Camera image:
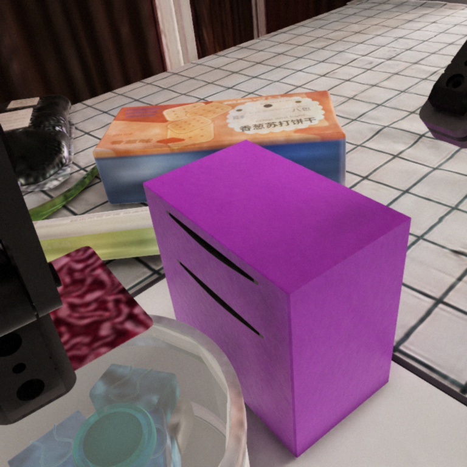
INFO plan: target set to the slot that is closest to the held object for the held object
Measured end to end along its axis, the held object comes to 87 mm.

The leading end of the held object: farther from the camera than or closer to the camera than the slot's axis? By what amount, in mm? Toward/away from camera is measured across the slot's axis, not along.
closer, 1.9 mm
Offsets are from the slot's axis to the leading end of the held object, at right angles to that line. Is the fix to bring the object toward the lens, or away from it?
Away from the lens, 1.9 mm.
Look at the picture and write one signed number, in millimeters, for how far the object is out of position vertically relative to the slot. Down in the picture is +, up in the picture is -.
-3.6 mm
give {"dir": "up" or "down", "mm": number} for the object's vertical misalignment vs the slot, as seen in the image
{"dir": "up", "mm": 3.6}
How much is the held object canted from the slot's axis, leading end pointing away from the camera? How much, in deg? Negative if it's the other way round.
-1
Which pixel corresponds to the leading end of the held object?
(119, 281)
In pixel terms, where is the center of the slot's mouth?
(207, 246)
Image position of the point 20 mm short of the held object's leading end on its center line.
(65, 308)
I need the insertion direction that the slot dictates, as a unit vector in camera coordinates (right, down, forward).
[0.80, -0.42, 0.43]
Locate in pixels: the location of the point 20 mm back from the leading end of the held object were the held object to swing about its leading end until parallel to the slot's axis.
(65, 308)
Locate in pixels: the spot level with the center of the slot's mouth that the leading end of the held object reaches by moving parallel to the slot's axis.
(204, 237)
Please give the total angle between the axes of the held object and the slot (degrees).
1 degree
